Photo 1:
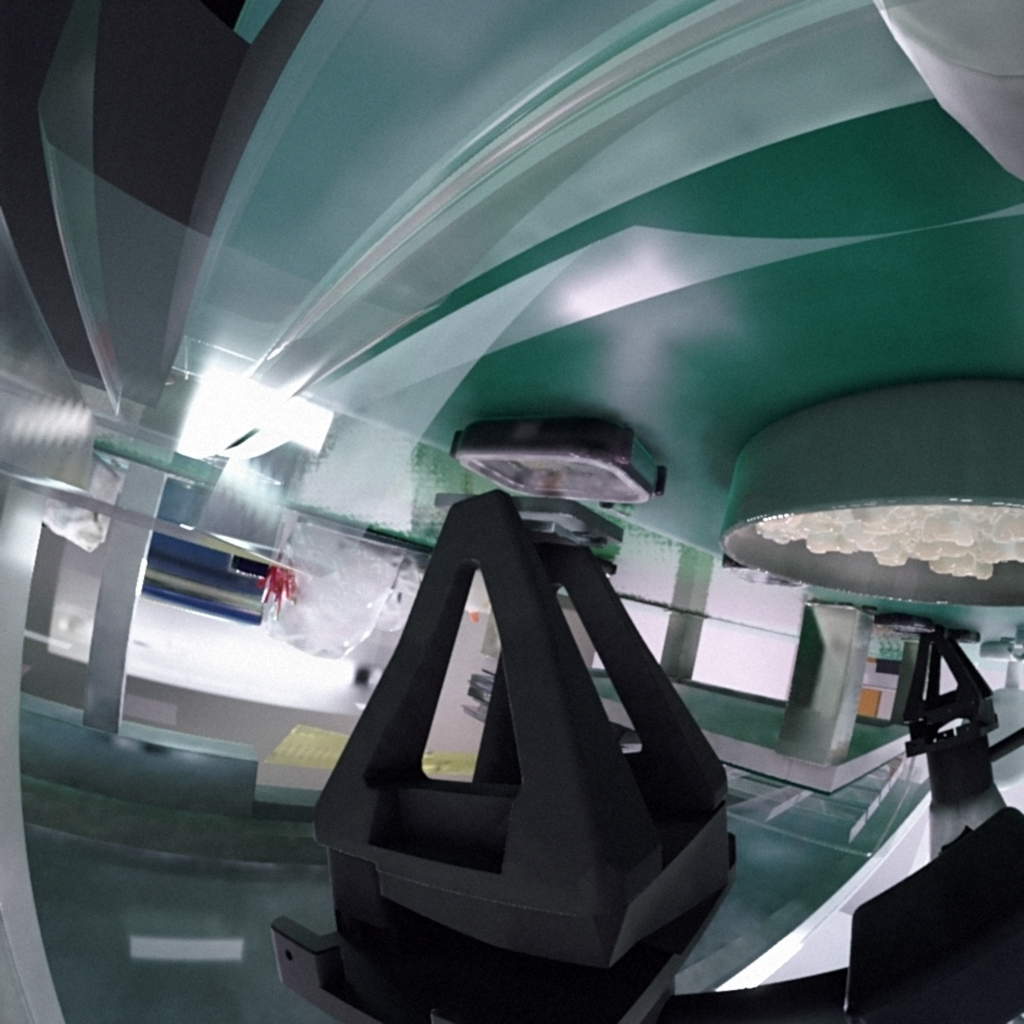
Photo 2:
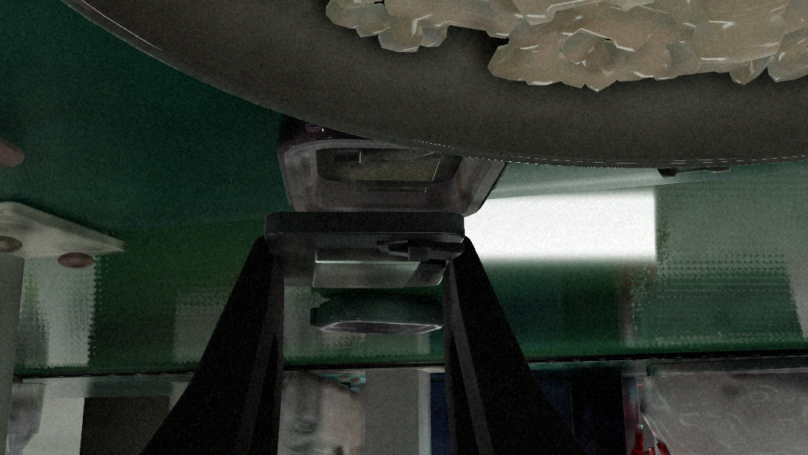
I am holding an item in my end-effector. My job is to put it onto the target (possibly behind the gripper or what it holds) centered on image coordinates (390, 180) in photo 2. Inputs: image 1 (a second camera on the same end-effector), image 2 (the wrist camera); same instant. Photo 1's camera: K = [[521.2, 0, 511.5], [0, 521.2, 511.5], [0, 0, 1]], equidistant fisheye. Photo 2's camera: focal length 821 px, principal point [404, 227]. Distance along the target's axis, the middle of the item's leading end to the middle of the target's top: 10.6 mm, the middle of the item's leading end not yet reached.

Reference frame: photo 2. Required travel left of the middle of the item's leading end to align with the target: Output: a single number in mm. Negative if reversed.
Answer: -4.5
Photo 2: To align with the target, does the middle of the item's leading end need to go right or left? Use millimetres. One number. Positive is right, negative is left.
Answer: 4.5
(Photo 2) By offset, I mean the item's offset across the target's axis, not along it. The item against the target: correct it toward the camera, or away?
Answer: toward the camera
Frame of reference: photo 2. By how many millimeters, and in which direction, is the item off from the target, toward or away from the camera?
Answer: 1.5 mm away from the camera
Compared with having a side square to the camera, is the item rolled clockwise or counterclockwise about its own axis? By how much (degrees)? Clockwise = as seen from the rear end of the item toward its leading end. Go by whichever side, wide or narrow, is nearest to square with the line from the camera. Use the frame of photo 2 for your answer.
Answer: 1 deg clockwise
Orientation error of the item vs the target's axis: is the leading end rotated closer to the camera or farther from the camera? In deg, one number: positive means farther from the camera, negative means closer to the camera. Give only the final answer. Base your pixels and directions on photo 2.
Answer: 1
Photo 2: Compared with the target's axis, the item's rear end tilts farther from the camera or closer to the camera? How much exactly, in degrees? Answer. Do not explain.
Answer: 1 deg closer
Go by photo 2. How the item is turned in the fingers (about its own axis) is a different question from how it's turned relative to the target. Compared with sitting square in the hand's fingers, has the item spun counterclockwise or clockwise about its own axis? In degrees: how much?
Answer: 1 deg clockwise
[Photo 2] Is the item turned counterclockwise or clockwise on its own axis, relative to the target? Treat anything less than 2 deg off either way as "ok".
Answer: ok
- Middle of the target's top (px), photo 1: [554, 475]
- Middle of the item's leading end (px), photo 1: [530, 512]
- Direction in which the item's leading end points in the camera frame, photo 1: [0.19, -0.97, 0.18]
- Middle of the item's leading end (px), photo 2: [363, 244]
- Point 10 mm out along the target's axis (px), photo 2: [390, 238]
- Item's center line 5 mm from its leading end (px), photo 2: [363, 274]
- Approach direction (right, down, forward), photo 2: [-0.01, -0.97, 0.25]
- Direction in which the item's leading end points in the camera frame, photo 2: [-0.02, -0.96, 0.27]
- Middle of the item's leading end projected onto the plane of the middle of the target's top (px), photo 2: [363, 182]
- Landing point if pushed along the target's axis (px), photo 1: [539, 469]
